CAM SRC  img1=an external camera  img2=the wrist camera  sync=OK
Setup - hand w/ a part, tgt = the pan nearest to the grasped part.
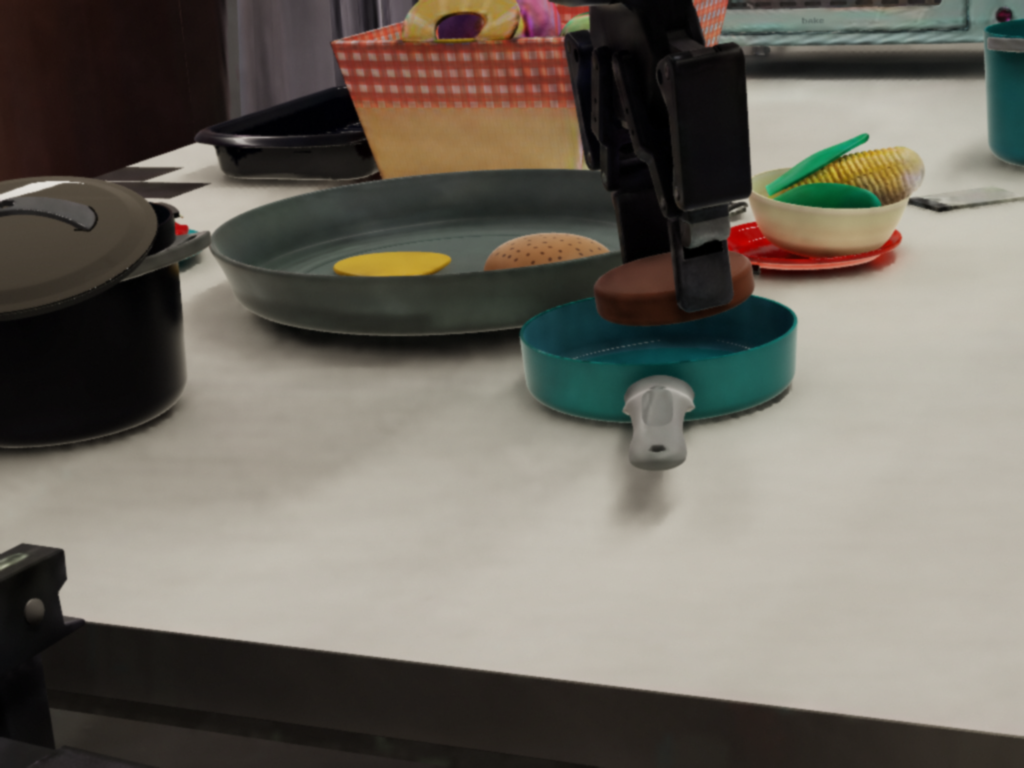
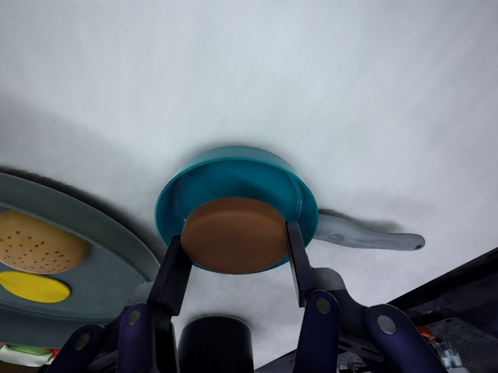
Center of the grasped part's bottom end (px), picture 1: (676, 302)
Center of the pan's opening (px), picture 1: (657, 324)
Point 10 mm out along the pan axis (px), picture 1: (656, 300)
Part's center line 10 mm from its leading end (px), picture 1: (672, 279)
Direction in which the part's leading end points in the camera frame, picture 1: [0.17, 0.94, 0.30]
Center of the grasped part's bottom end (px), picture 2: (236, 231)
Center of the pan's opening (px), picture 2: (238, 230)
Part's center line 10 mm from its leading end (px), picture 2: (236, 245)
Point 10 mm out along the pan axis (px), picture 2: (237, 241)
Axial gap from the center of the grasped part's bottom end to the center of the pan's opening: 8.5 mm
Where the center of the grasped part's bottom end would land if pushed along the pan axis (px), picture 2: (236, 222)
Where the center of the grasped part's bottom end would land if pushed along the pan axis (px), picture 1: (676, 322)

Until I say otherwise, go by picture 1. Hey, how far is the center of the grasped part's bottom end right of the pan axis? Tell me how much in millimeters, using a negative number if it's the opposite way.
7.9

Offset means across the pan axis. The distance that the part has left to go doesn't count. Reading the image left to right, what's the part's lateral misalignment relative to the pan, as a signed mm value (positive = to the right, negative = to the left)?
+7.9 mm

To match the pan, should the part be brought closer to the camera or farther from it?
Closer

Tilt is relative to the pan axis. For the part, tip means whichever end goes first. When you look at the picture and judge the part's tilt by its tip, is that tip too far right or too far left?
The tip is too far right.

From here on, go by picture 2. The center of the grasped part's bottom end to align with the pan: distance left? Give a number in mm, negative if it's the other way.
-1.0

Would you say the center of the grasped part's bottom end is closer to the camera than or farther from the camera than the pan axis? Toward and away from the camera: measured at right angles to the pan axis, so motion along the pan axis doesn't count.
Closer

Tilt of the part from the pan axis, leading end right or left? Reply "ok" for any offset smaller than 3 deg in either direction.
ok
